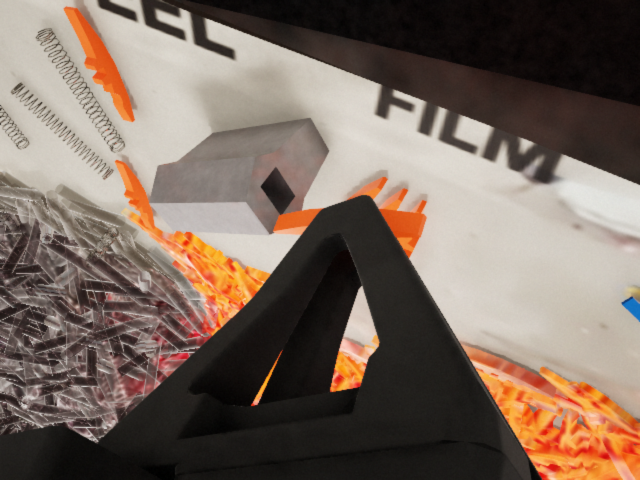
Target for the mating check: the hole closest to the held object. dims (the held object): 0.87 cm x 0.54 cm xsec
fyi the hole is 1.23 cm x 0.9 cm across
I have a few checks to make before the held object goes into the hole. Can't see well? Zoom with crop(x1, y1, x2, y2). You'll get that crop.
crop(160, 130, 350, 320)
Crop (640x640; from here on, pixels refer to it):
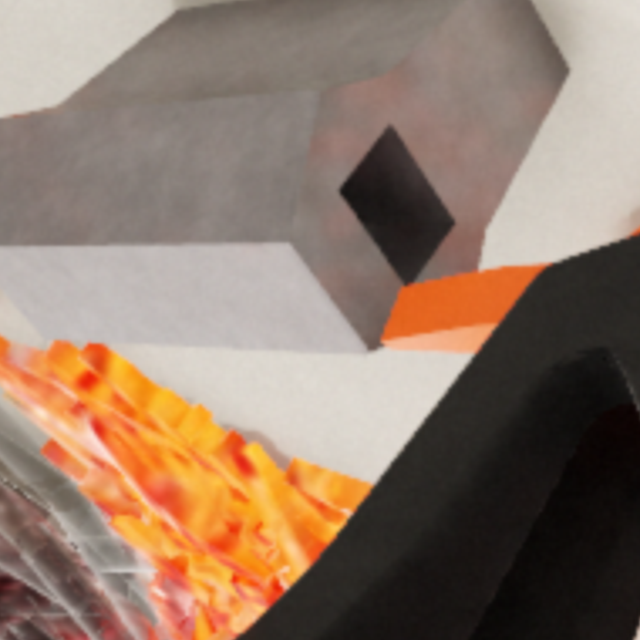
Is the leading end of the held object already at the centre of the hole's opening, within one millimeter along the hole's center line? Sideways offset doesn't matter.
No
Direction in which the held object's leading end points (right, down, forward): [-0.76, -0.03, 0.65]
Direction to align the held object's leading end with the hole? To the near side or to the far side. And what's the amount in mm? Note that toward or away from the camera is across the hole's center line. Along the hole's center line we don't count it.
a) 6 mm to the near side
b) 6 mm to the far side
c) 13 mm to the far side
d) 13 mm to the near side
b
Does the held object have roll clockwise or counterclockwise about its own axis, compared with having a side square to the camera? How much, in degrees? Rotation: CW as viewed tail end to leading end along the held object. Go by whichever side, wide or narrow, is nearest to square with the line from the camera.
28.6 deg clockwise
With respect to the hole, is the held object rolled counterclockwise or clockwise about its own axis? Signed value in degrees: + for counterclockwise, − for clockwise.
+15.1
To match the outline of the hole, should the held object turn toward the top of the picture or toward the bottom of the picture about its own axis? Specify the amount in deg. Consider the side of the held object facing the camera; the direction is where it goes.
15.1 deg up
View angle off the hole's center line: 44.8 deg
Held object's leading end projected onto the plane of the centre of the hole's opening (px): (349, 315)
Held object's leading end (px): (395, 317)
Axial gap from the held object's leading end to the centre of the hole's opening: 6 mm
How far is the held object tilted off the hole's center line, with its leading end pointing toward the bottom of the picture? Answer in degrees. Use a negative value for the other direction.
+0.4
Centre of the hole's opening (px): (399, 207)
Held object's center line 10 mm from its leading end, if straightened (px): (480, 319)
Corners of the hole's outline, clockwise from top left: (390, 122), (456, 222), (407, 290), (338, 190)
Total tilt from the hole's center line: 0.5 deg
